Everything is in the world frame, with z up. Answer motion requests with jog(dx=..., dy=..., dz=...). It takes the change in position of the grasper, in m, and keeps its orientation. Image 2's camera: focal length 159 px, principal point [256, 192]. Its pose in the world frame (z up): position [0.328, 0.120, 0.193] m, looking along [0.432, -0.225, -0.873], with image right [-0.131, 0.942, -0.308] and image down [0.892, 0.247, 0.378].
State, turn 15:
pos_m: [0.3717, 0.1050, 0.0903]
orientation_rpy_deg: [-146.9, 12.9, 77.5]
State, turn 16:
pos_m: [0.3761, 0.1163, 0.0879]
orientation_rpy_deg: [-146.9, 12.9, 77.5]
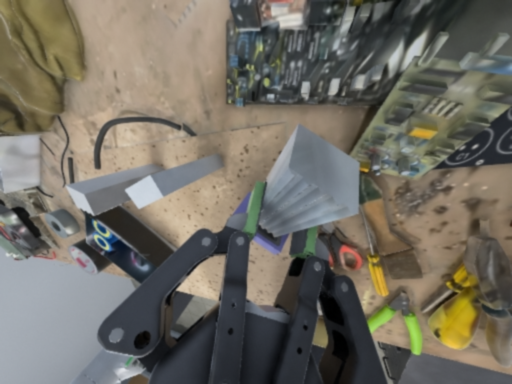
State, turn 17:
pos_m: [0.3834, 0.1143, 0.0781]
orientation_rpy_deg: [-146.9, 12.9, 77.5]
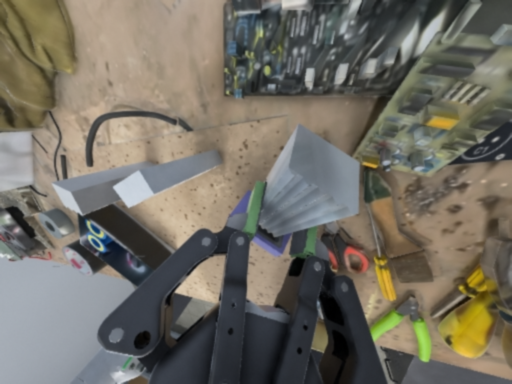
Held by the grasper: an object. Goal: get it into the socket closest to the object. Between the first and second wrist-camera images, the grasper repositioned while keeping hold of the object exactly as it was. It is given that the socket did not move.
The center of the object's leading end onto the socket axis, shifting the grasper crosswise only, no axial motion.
jog(dx=0.0023, dy=0.0044, dz=0.0011)
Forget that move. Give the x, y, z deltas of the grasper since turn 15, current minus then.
[0.0117, 0.0093, -0.0122]
